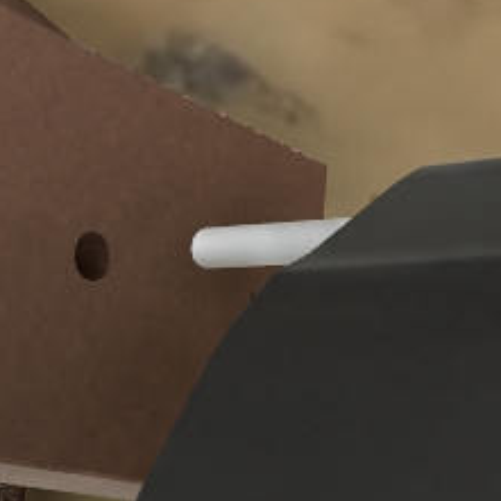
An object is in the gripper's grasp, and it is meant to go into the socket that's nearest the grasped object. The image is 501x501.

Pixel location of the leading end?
[204, 248]

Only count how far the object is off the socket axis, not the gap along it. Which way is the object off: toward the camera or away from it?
Away from the camera, 2.8 mm.

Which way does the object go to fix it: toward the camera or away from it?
Toward the camera, 2.8 mm.

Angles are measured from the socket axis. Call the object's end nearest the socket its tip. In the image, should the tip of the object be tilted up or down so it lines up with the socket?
down

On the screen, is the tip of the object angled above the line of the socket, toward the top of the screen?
Yes

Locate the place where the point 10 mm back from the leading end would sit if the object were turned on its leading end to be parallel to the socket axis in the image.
[268, 241]

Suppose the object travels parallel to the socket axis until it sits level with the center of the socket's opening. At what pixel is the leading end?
[108, 258]

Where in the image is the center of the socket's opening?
[92, 256]

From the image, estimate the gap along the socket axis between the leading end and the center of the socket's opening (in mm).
16.3

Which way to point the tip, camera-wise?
Toward the camera.

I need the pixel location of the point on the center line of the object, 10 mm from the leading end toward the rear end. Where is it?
[266, 244]
